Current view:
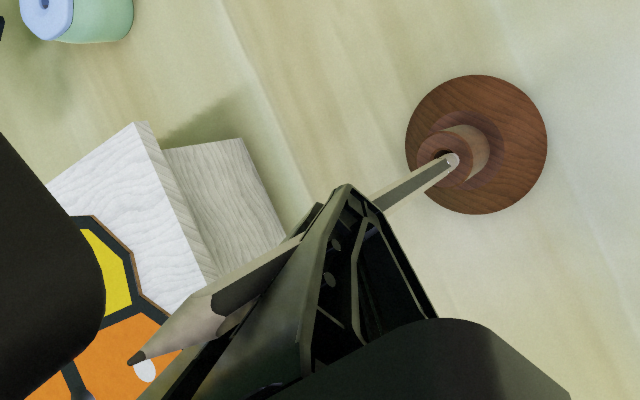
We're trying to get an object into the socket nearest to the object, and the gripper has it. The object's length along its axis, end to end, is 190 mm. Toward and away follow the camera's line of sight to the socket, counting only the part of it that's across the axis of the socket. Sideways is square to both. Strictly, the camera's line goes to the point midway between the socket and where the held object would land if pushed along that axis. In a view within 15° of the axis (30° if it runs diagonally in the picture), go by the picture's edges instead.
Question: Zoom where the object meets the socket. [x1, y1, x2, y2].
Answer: [410, 100, 510, 200]
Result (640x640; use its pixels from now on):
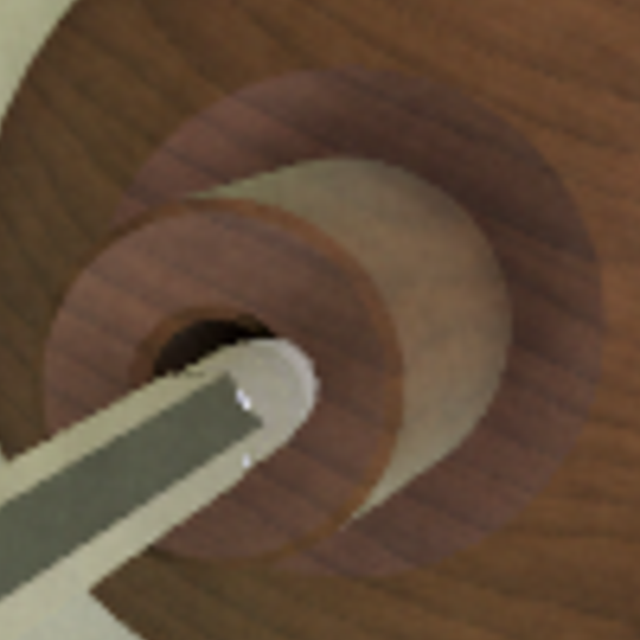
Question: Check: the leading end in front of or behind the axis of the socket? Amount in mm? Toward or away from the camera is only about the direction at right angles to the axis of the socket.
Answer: 5 mm in front
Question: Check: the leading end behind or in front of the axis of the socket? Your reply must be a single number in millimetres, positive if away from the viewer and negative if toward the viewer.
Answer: -5
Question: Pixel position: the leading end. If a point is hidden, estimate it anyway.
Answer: (270, 385)
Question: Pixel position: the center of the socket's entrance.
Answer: (210, 387)
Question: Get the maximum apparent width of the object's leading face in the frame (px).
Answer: 100
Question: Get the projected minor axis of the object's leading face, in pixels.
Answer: 98
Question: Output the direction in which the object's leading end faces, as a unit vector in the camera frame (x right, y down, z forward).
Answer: [0.43, -0.20, 0.88]
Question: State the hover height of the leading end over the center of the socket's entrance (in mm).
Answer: 3
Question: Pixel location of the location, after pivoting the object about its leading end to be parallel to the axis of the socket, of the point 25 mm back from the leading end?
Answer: (168, 437)
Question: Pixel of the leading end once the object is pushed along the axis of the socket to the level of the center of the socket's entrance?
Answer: (280, 380)
